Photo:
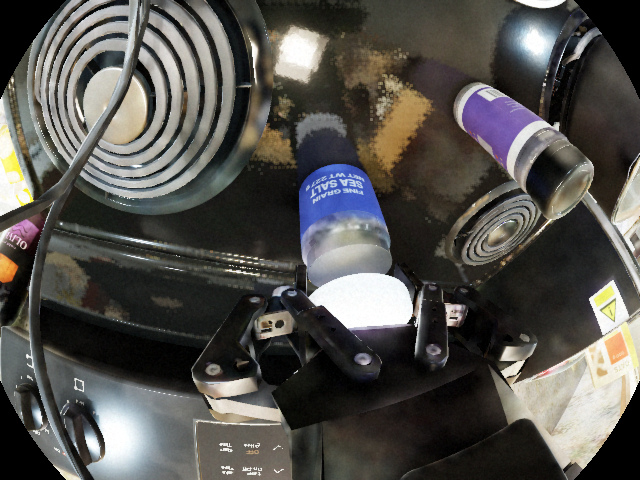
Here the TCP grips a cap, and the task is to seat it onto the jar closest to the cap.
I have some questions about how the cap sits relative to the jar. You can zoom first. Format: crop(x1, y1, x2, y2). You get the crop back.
crop(260, 190, 440, 370)
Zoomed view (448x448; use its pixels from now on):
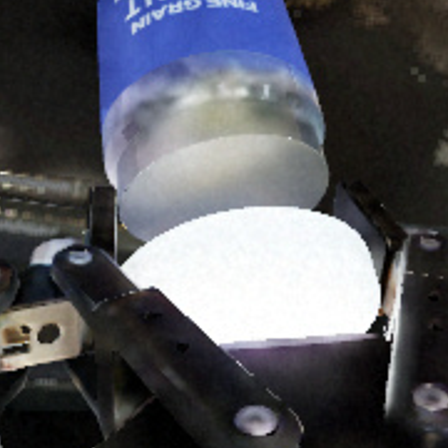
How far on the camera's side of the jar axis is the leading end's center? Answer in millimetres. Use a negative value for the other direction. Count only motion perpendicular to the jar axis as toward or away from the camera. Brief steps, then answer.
Leading end at (242, 294), jar at (226, 202)
Gap along the axis ≈ 27.0 mm
Pushed straight on, it lands at (224, 203)
Its miss has a component of 0.3 px away from the camera
Scale that way ≈ 1.86 px/mm
Offset = 0.3 / 1.86 = 0.2 mm
=> -0.2
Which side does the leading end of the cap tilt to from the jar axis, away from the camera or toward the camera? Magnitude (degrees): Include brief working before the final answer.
Leading end at (242, 294)
10 mm back along its center line: (248, 328)
If it were straight, that would be at (249, 331)
The difference has a component of 2.5 px toward the camera
At about 1.26 px/mm, that's 2.5 / 1.26 = 2.0 mm
Its rear end leans asin(2.0 / 10) = 12° that way, so its leading end points away from the camera
=> Away, 12°
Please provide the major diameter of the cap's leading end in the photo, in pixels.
264 px
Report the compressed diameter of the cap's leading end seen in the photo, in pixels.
145 px
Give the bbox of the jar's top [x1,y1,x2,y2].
[119, 135, 329, 252]
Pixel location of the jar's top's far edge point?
(235, 249)
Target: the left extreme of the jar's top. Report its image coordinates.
(121, 223)
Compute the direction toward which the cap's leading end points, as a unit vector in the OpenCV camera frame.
[-0.05, -0.64, 0.77]
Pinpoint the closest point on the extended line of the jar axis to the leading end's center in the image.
(244, 293)
